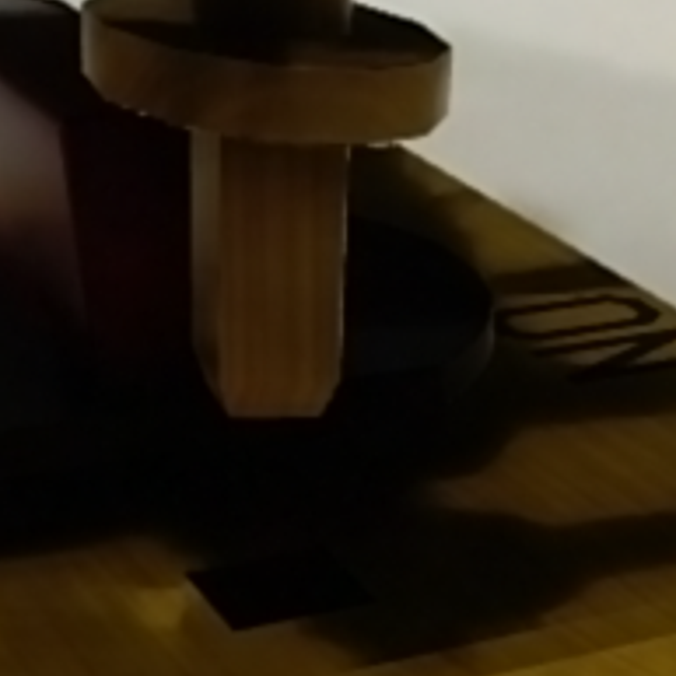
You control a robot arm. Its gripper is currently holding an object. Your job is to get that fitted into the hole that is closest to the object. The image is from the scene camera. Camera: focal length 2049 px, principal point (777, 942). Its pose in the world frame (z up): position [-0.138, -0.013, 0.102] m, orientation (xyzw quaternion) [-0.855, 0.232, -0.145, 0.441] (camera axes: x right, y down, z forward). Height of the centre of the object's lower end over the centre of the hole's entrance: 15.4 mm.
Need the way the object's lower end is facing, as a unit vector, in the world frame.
[-0.10, 0.05, -0.99]

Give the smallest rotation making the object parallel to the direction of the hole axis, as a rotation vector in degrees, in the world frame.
[-3, -6, 0]

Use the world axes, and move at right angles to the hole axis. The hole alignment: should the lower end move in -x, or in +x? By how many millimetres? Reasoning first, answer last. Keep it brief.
Move right ≈ -0.3 mm, along [0.95, -0.31, 0.00]
Move away from the camera ≈ 0.1 mm, along [0.31, 0.95, 0.00]
x: -0.3 × 0.95 + 0.1 × 0.31 = -0.3 mm
Final answer: 0.3 mm -x

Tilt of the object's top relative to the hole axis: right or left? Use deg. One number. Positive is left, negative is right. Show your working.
Lower end at (264, 401)
20 mm back along its center line: (269, 127)
If it were straight, that would be at (236, 125)
The difference has a component of 32.4 px right
At about 14.58 px/mm, that's 32.4 / 14.58 = 2.2 mm
Its top leans asin(2.2 / 20) = 6° that way, so its lower end points left
Final answer: -6

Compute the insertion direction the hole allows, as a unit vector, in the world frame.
[0.00, 0.00, -1.00]

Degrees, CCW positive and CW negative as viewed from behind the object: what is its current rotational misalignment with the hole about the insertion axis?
-6°

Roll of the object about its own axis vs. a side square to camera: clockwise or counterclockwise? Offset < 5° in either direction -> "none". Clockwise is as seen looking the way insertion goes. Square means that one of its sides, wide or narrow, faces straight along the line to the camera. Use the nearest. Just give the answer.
Counterclockwise
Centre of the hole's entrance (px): (279, 587)
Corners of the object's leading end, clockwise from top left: (198, 382), (302, 381), (331, 420), (224, 422)
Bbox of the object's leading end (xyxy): [198, 381, 331, 422]
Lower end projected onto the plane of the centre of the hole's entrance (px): (283, 587)
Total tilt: 6°
